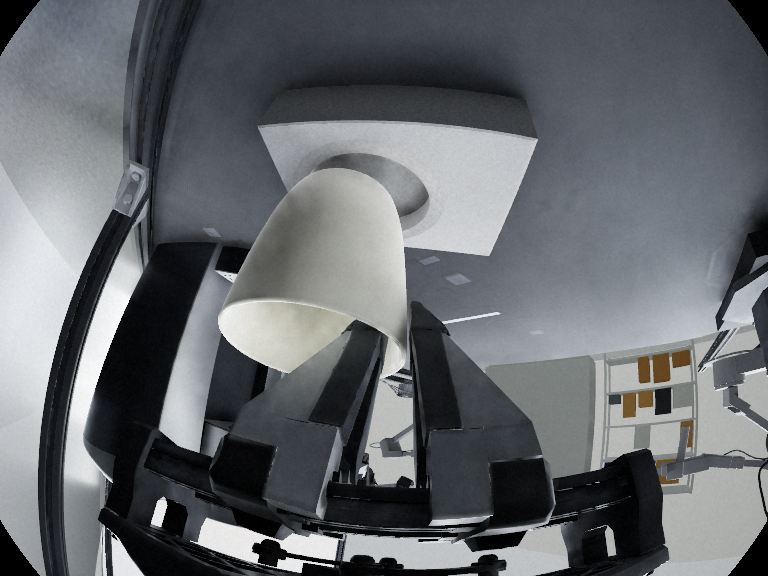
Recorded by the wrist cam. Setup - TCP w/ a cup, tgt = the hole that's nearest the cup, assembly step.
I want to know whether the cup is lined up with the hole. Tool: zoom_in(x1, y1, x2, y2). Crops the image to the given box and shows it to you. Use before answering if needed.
zoom_in(160, 50, 480, 370)
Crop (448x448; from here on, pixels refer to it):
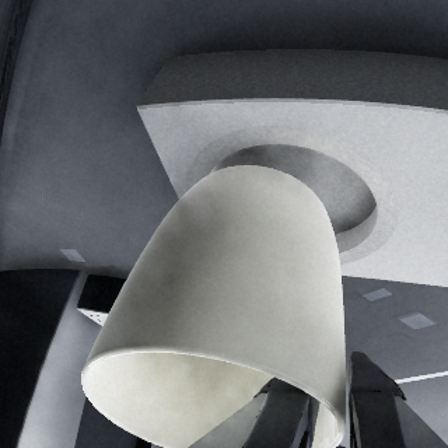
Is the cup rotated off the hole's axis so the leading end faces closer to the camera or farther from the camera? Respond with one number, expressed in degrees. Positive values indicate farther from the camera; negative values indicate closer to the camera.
+12
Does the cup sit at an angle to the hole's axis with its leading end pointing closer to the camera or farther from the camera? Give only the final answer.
Farther
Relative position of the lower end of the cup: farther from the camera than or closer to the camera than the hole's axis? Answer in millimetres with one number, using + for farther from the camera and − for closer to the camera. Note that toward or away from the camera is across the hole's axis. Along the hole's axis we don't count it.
+6.4
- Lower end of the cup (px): (256, 223)
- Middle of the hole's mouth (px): (289, 209)
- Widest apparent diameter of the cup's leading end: 144 px
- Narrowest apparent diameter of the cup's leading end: 107 px
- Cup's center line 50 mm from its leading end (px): (231, 321)
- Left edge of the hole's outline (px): (205, 189)
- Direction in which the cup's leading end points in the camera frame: [0.08, -0.82, 0.57]
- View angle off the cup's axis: 42°
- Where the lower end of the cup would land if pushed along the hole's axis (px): (259, 211)
